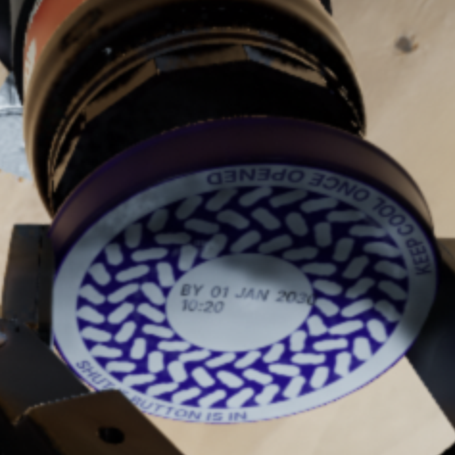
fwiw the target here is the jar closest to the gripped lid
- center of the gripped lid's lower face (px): (233, 269)
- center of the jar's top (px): (213, 206)
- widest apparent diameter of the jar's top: 320 px
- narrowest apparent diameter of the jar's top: 259 px
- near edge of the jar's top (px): (173, 67)
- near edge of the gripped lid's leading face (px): (188, 121)
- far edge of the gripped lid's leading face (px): (267, 382)
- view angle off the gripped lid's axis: 47°
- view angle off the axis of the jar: 35°
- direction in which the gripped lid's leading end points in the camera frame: [0.01, -0.69, 0.72]
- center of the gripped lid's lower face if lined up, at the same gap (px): (230, 265)
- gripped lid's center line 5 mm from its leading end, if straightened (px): (238, 287)
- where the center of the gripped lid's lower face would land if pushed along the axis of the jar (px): (216, 210)
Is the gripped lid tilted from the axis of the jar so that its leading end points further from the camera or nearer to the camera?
nearer
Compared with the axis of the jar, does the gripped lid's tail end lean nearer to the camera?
no
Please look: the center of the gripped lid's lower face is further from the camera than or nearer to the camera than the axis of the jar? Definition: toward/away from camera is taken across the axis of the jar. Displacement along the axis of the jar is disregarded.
further
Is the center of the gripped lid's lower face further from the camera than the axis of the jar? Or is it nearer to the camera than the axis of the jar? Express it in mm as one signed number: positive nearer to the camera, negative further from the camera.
-1.0
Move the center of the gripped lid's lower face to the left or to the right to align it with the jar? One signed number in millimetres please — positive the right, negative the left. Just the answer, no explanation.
-0.3
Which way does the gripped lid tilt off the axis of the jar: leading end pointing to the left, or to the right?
right
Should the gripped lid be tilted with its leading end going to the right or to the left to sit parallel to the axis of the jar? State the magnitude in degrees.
5° left
